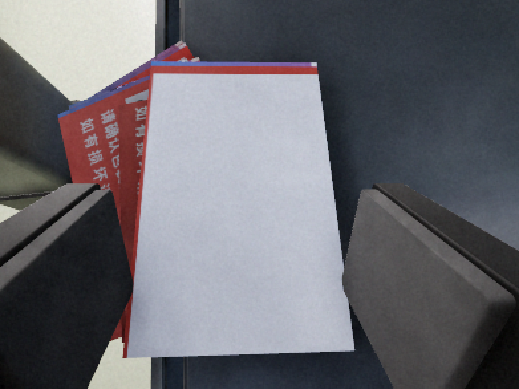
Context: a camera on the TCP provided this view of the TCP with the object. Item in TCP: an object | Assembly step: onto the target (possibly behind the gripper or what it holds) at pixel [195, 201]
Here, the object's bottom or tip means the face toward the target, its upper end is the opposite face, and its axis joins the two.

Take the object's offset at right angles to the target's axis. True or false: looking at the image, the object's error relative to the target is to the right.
True
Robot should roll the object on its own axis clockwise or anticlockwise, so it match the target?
anticlockwise
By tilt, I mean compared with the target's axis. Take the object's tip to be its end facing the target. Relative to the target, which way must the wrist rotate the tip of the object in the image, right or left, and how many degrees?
Right, 10 degrees
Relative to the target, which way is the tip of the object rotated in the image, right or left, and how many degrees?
Left, 10 degrees
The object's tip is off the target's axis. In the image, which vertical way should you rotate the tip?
Up
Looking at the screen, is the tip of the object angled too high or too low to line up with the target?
Too low
